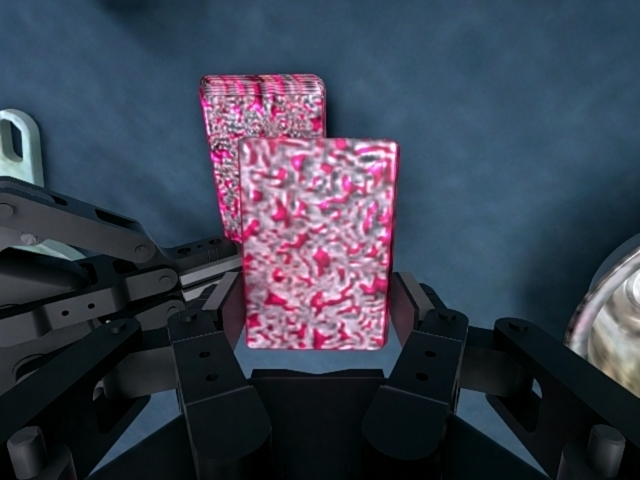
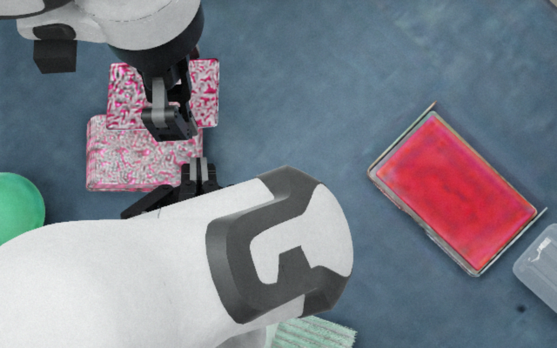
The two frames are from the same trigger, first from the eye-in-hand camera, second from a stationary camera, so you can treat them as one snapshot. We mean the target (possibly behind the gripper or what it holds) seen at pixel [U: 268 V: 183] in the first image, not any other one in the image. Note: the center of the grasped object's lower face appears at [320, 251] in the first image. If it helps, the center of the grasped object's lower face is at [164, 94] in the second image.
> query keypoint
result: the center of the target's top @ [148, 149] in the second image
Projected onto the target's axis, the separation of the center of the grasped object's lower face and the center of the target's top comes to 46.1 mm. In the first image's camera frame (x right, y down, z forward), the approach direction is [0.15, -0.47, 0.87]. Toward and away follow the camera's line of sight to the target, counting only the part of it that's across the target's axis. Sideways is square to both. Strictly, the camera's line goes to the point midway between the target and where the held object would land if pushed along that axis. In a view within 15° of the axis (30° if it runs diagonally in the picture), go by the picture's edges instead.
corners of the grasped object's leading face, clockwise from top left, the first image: [242, 140], [400, 141], [387, 346], [253, 345]
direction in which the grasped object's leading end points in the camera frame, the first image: [0.00, -0.28, 0.96]
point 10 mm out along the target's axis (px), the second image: [148, 146]
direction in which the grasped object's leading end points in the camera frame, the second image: [0.13, 0.38, 0.92]
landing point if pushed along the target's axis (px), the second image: [163, 110]
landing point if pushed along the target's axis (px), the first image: [333, 207]

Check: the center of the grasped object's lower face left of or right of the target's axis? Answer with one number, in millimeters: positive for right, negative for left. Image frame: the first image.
35.3

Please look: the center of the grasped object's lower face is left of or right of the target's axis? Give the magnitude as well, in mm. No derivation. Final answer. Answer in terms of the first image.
right, 35.3 mm

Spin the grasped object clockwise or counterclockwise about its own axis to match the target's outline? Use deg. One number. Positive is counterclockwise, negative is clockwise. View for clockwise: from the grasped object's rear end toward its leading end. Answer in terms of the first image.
1.1

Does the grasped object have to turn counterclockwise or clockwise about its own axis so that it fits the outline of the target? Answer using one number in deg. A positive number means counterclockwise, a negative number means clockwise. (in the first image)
1.1

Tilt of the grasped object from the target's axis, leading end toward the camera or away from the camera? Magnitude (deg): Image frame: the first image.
away, 14.9°

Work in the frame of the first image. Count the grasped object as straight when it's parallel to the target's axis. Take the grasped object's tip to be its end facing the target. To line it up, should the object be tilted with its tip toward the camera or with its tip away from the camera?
Tilt it 14.9° with its tip toward the camera.

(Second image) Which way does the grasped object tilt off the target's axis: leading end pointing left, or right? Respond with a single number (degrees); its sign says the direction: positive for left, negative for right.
-12.1

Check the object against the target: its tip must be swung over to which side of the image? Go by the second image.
Left
